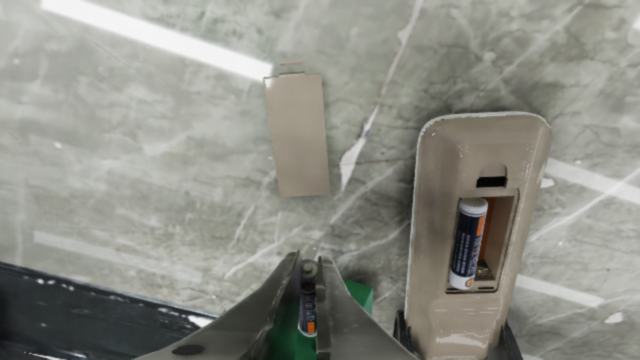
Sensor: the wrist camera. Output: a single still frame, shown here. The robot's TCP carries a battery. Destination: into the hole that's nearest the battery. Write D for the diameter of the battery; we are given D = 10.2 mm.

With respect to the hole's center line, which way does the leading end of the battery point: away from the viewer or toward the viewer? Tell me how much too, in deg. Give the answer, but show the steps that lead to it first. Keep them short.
If it were straight, the battery would be seen about 40° from end-on
It's seen about 27° from end-on
Its rear end leans 40 - 27 = 13° toward the viewer, so its leading end points away from the viewer
Answer: away, 13 deg
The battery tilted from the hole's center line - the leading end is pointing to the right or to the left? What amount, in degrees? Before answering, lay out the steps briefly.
Leading end at [310, 326]
30 mm back along its center line: [308, 288]
If it were straight, that would be at [306, 275]
The difference has a component of 1.5 px to the right
At about 2.52 px/mm, that's 1.5 / 2.52 = 0.6 mm
Its rear end leans asin(0.6 / 30) = 1° that way, so its leading end points to the left
Answer: left, 1 deg
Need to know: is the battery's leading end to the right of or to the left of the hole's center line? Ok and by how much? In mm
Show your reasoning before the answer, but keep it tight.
Leading end at [310, 326], hole at [323, 342]
Gap along the axis ≈ 2.0 mm
Pushed straight in, it lands at [310, 329]
Its miss has a component of 11.3 px to the left
Scale that way ≈ 2.29 px/mm
Offset = 11.3 / 2.29 = 4.9 mm
Answer: left, 4.9 mm
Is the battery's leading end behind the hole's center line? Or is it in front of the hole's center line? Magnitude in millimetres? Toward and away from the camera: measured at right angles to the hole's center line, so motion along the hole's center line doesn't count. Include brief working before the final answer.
Leading end at [310, 326], hole at [323, 342]
Gap along the axis ≈ 2.0 mm
Pushed straight in, it lands at [310, 329]
Its miss has a component of 14.3 px away from the viewer
Scale that way ≈ 1.94 px/mm
Offset = 14.3 / 1.94 = 7.4 mm
Answer: behind, 7.4 mm
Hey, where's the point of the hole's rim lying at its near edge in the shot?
[324, 354]
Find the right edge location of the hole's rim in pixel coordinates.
[335, 341]
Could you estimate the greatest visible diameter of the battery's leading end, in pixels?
23 px
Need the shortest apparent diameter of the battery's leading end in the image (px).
22 px
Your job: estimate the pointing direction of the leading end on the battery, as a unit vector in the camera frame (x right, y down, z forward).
[0.01, 0.75, 0.66]
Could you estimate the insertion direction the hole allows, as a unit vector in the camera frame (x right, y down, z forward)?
[0.05, 0.87, 0.48]
